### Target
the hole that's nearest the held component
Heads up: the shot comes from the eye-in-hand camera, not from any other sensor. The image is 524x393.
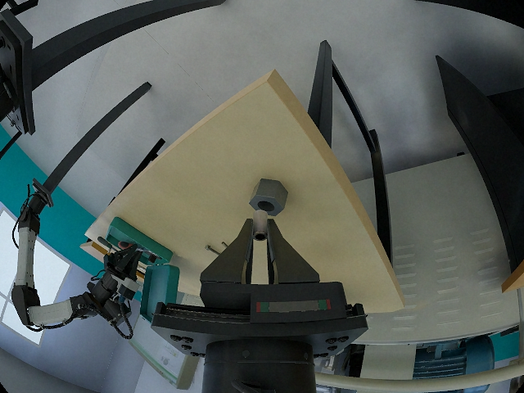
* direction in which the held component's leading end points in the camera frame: [0.00, -0.69, 0.72]
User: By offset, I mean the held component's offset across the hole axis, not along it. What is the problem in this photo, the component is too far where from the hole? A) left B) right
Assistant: A
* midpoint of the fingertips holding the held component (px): [260, 224]
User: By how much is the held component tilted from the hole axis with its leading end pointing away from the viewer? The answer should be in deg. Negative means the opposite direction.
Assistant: 12
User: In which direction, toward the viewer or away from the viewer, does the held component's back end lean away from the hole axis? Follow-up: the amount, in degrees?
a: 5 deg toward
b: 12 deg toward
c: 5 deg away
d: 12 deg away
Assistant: b
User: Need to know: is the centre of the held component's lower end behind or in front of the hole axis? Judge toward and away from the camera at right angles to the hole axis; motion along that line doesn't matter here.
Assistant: in front
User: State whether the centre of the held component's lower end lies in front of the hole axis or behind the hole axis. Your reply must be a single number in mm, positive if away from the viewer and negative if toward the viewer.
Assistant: -5
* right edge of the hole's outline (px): [274, 209]
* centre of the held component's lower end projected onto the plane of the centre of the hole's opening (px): [264, 202]
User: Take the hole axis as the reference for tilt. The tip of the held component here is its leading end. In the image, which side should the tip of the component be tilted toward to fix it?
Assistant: Right
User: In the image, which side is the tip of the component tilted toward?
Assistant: Left
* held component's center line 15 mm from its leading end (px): [260, 228]
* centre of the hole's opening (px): [266, 206]
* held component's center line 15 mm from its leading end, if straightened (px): [255, 230]
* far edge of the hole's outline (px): [264, 210]
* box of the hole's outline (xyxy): [257, 200, 274, 211]
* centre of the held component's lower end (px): [260, 214]
